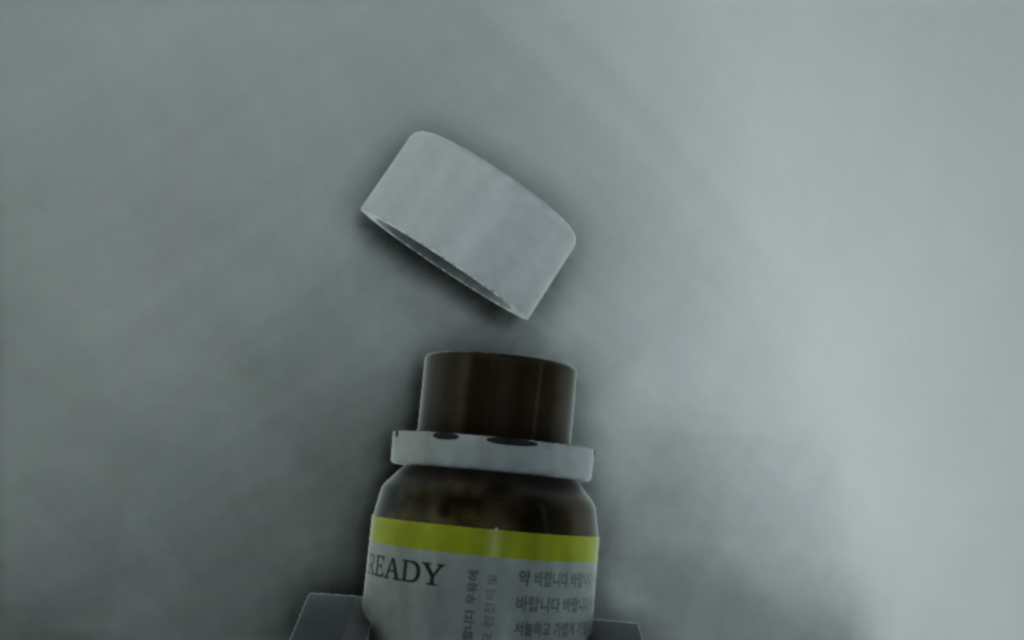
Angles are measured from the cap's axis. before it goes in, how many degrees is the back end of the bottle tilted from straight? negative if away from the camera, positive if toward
+8°

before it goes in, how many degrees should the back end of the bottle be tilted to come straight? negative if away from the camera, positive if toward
-8°

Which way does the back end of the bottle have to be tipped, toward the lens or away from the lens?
Away from the lens

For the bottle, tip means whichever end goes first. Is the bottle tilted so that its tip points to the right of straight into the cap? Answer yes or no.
no

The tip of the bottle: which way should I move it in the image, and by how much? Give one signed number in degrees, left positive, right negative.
-27°

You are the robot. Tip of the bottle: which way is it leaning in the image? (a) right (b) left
b

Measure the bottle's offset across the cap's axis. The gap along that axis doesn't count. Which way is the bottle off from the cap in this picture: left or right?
right
